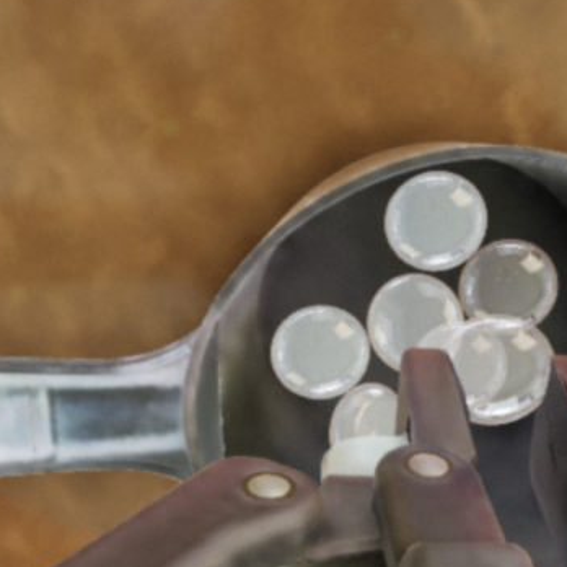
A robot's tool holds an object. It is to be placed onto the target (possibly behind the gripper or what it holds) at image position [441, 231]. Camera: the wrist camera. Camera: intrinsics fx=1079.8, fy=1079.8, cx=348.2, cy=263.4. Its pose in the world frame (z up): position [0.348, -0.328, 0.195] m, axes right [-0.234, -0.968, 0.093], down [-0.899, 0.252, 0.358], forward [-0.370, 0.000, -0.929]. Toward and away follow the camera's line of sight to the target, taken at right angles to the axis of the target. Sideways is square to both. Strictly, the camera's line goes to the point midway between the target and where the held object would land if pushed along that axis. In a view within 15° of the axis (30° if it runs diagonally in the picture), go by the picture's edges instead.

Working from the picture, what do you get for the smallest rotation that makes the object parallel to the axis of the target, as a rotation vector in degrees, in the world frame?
[7, 8, 0]
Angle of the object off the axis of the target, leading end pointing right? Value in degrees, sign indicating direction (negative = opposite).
8
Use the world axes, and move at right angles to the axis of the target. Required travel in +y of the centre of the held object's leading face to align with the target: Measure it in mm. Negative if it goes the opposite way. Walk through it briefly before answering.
Move right ≈ 2.2 mm, along [0.23, -0.97, 0.00]
Move away from the camera ≈ -9.5 mm, along [-0.97, -0.23, 0.00]
y: 2.2 × -0.97 + -9.5 × -0.23 = 0.1 mm
=> 0.1
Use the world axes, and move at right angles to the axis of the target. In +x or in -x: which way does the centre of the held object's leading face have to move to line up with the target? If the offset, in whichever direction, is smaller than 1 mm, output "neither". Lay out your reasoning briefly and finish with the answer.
Move right ≈ 2.2 mm, along [0.23, -0.97, 0.00]
Move away from the camera ≈ -9.5 mm, along [-0.97, -0.23, 0.00]
x: 2.2 × 0.23 + -9.5 × -0.97 = 9.7 mm
=> +x
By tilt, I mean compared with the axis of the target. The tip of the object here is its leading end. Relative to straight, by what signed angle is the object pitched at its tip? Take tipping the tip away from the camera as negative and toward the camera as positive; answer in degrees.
+6°
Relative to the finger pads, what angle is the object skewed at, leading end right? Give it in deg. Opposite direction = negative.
0
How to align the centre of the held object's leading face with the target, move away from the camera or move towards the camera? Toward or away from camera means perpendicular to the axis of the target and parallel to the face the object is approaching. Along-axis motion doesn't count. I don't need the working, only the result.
Towards
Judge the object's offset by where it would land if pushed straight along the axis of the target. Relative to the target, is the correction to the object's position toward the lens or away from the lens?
Toward the lens
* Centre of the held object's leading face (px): (490, 357)
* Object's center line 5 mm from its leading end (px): (494, 376)
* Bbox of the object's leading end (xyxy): [433, 309, 547, 402]
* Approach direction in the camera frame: [-0.09, -0.36, 0.93]
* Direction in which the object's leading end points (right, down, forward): [-0.01, -0.51, 0.86]
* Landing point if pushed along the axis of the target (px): (451, 279)
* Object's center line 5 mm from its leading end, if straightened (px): (497, 371)
